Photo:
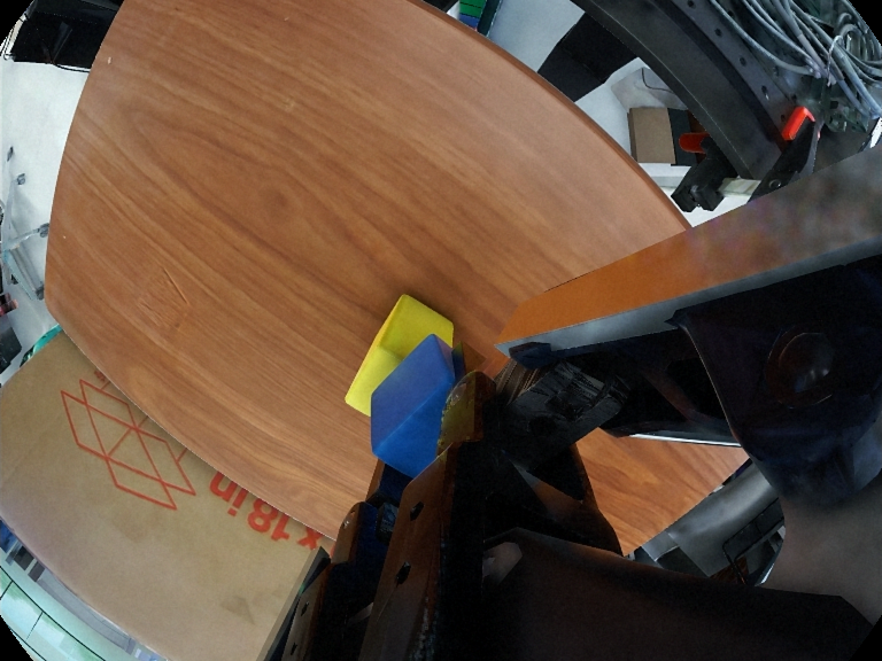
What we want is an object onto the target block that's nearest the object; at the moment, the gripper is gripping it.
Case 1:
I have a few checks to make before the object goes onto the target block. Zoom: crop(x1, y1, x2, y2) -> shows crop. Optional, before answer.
crop(260, 210, 620, 570)
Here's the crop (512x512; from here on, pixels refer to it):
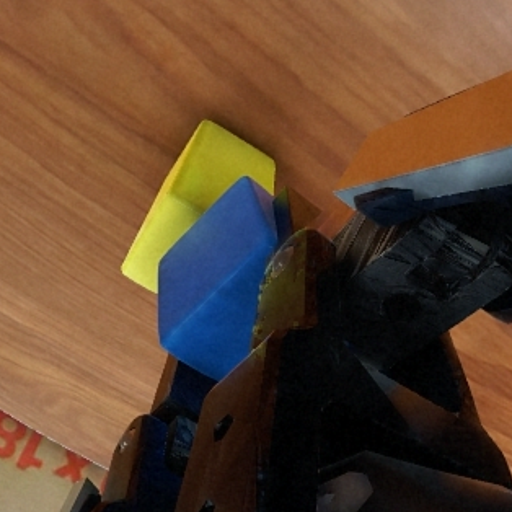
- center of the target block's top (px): (191, 264)
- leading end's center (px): (245, 254)
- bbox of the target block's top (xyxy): [117, 192, 272, 326]
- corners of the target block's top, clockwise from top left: (167, 192), (272, 252), (213, 326), (117, 274)
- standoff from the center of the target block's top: 4 mm
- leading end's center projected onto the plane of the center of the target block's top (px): (247, 244)
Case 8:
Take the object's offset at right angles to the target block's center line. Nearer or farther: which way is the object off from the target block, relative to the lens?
Nearer
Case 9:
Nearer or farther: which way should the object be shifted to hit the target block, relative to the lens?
Farther
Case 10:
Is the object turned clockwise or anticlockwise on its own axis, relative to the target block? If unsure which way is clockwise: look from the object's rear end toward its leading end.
clockwise
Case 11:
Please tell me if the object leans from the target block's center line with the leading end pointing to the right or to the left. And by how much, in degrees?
12° left
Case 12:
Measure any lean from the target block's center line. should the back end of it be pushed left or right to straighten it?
left
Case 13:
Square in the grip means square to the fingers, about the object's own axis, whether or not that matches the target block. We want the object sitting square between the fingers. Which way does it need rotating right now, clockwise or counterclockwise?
It needs rotating counterclockwise, by 8°.
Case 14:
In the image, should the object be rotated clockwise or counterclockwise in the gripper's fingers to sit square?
counterclockwise
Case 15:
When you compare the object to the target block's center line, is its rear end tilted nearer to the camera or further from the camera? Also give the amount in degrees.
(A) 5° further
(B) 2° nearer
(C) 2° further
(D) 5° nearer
D
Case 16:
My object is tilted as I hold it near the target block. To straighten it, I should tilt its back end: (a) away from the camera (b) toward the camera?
a
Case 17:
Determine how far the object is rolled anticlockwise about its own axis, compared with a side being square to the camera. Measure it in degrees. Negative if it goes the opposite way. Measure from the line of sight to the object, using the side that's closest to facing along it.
32
